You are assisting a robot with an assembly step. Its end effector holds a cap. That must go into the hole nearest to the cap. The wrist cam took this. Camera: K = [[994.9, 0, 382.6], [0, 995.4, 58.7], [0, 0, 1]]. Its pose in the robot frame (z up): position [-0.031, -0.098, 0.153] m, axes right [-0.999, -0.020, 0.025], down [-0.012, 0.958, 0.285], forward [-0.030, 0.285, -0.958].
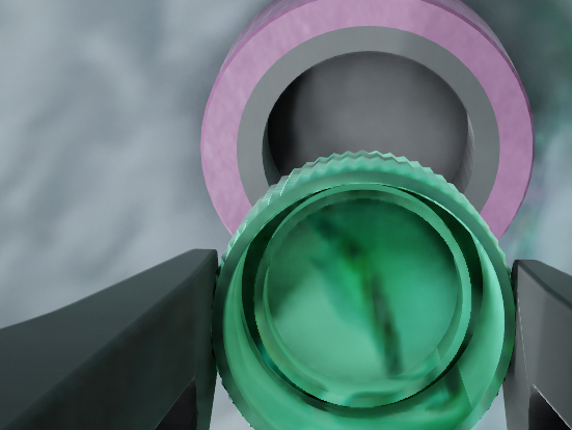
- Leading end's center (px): (362, 283)
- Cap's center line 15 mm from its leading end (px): (363, 317)
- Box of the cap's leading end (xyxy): [227, 149, 496, 417]
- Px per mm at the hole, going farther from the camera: 5.8
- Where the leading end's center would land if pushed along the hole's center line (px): (360, 145)

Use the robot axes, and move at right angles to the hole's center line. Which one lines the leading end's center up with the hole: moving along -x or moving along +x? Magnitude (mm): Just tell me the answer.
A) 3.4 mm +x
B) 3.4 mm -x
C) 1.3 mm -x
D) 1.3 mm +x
C

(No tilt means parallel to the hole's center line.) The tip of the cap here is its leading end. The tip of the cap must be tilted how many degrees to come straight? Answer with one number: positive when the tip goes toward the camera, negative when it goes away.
+16°

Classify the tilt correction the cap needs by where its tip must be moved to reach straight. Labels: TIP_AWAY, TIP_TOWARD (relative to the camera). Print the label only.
TIP_TOWARD

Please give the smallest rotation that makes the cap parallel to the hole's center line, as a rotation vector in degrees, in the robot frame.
[-16, 0, 0]

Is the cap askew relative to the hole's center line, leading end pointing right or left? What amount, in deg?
Left, 1°

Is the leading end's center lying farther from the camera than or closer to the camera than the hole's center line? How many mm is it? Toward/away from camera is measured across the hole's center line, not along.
Closer, 1.3 mm

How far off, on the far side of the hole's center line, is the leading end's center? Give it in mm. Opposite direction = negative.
-1.3

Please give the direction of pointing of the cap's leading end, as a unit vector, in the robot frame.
[0.00, 0.28, -0.96]
